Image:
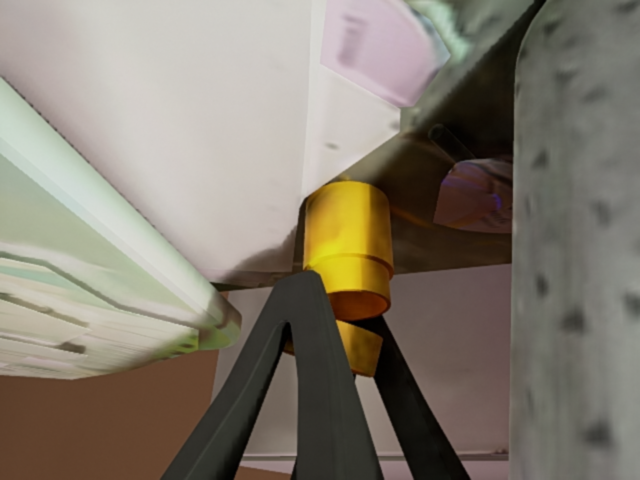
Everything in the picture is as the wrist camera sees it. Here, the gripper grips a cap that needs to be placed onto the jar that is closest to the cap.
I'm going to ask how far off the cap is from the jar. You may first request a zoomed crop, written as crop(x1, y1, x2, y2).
crop(270, 230, 440, 400)
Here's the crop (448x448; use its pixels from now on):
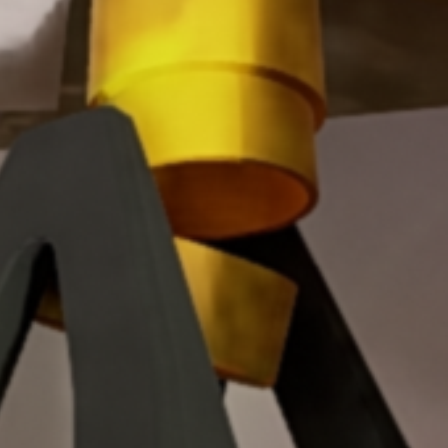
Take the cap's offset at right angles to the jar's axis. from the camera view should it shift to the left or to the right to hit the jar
to the right
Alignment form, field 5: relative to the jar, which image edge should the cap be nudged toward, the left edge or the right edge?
Right edge
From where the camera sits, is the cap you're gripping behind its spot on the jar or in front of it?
Behind
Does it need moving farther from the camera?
No.
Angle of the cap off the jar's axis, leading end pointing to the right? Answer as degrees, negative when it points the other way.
15.4
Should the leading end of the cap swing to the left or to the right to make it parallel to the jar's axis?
left
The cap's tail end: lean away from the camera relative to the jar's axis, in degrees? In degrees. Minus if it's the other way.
12.0
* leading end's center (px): (172, 253)
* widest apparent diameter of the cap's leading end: 257 px
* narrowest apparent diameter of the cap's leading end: 31 px
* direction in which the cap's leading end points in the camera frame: [0.27, -0.92, 0.29]
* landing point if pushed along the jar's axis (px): (172, 212)
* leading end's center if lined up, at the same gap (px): (207, 242)
